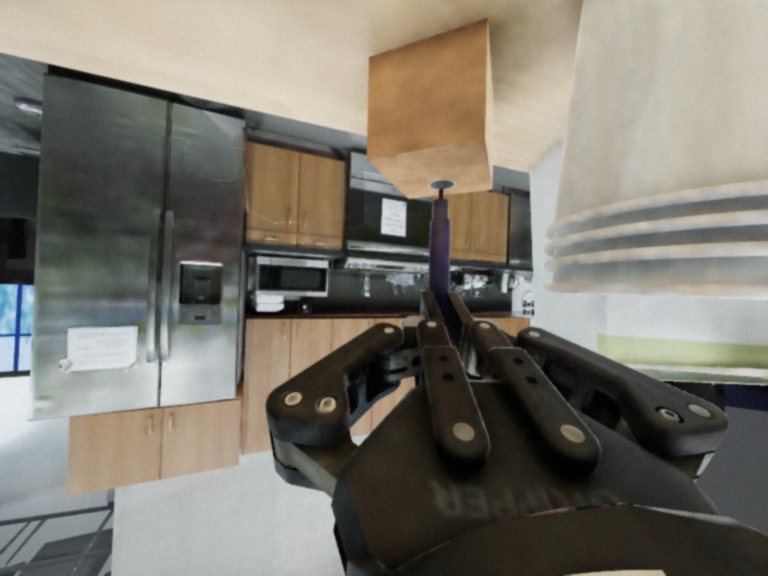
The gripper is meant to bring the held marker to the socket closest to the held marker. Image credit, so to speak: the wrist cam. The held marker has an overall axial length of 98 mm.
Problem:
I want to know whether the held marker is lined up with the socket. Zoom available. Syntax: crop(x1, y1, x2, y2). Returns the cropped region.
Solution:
crop(390, 150, 500, 260)
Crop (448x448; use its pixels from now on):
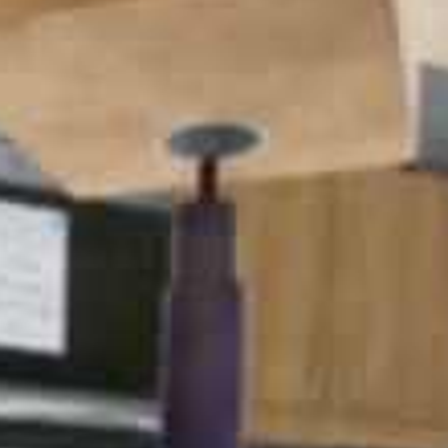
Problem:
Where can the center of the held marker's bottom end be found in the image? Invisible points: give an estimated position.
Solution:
(208, 156)
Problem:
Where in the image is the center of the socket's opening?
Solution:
(211, 142)
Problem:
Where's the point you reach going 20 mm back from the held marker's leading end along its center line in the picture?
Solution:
(205, 296)
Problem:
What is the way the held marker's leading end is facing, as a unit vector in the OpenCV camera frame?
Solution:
[0.03, -1.00, 0.02]
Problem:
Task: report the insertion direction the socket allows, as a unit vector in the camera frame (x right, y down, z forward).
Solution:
[0.02, -1.00, 0.00]
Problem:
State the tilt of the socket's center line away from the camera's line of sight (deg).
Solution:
70
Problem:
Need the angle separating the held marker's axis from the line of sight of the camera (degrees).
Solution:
70
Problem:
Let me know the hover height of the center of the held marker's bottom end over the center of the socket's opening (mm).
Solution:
3.1
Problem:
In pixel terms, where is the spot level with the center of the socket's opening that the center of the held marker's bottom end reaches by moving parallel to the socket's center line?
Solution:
(208, 134)
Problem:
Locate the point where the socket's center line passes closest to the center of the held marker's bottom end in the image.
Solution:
(211, 163)
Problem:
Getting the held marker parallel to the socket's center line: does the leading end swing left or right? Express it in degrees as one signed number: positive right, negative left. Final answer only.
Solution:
0
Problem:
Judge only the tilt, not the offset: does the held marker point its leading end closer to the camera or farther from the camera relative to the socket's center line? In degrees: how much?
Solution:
1 degree farther
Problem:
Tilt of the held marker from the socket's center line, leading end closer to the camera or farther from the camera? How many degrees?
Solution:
1 degree farther
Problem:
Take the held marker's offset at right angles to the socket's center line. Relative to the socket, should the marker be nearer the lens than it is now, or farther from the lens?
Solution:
Farther
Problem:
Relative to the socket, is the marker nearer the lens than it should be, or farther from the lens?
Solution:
Nearer
